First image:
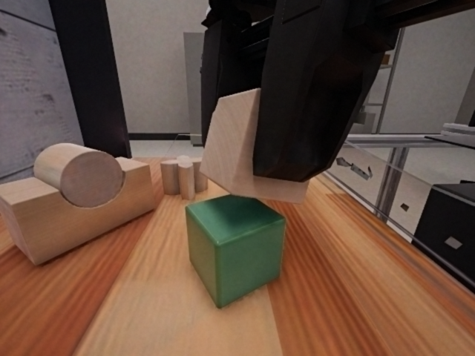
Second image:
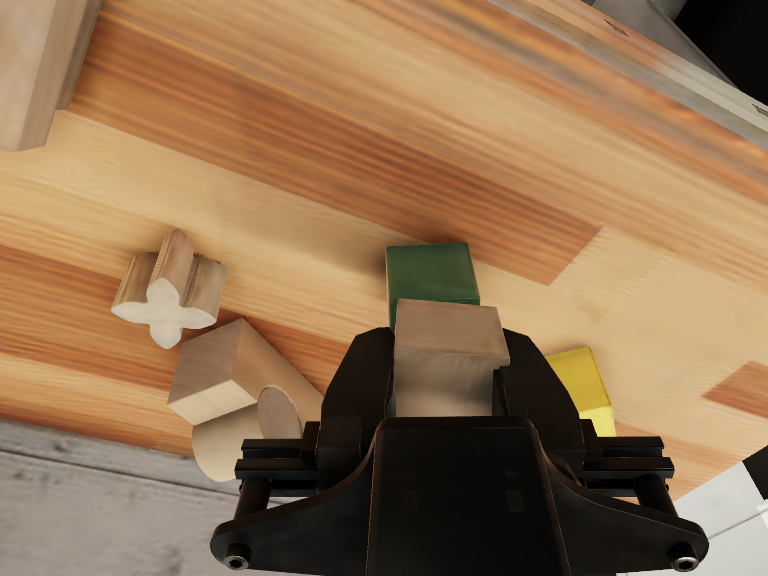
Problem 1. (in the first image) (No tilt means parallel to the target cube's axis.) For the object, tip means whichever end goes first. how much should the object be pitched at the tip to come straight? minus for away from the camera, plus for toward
-14°
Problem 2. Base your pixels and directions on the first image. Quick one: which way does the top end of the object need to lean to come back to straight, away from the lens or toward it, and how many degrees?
Toward the lens, 14°
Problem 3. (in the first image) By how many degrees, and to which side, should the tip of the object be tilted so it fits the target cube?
14° to the right
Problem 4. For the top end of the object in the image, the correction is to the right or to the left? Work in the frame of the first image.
left
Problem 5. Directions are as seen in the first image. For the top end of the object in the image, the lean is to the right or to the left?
right
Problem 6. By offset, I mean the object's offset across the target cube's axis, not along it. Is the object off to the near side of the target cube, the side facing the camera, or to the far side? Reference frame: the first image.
far
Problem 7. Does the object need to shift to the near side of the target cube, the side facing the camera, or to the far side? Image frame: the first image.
near
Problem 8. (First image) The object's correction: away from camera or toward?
Toward the camera.
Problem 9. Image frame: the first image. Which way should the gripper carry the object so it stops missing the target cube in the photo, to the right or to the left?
It should carry it to the left.
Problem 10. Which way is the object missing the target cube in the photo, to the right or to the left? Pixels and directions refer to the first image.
It's missing it to the right.
